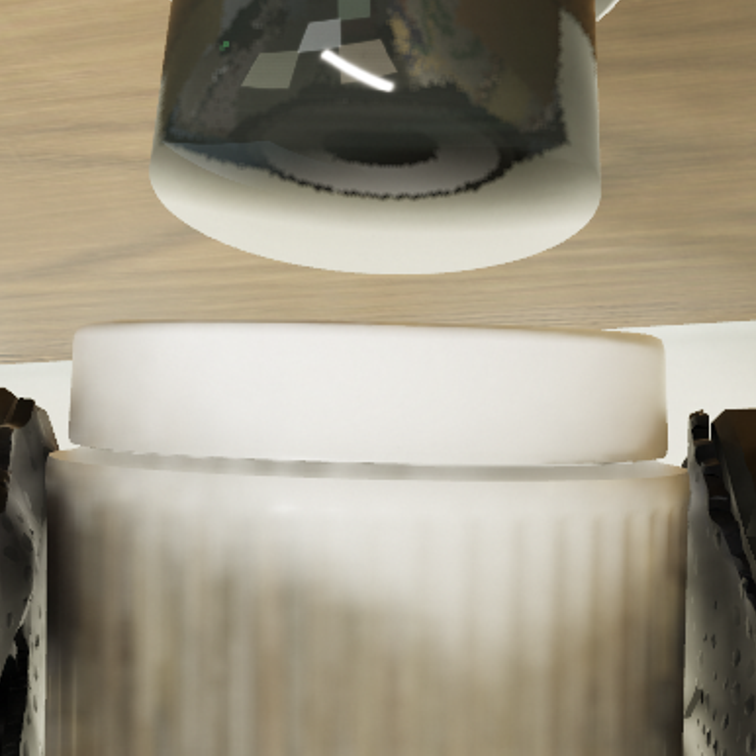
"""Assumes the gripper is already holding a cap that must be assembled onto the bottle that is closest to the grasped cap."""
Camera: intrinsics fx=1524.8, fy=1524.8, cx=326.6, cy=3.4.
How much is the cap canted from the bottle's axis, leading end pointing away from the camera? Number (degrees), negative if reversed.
-17
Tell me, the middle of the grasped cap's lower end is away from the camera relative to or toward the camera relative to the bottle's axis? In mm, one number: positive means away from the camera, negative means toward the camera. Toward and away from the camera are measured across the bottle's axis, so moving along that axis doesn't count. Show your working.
Leading end at [368, 330], bottle at [373, 193]
Gap along the axis ≈ 8.2 mm
Pushed straight on, it lands at [375, 179]
Its miss has a component of 14.2 px toward the camera
Scale that way ≈ 7.72 px/mm
Offset = 14.2 / 7.72 = 1.8 mm
Answer: -1.8
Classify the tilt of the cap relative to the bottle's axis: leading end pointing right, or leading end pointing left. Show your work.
Leading end at [368, 330]
10 mm back along its center line: [364, 542]
If it were straight, that would be at [357, 538]
The difference has a component of 7.2 px right
At about 21.13 px/mm, that's 7.2 / 21.13 = 0.3 mm
Its rear end leans asin(0.3 / 10) = 2° that way, so its leading end points left
Answer: left
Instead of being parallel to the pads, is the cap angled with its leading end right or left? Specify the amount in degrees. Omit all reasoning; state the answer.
1° right
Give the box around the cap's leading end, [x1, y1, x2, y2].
[76, 317, 664, 340]
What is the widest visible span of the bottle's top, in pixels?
456
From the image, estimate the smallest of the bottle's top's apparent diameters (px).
183
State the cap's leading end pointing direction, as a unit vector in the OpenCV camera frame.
[0.02, -0.97, 0.24]
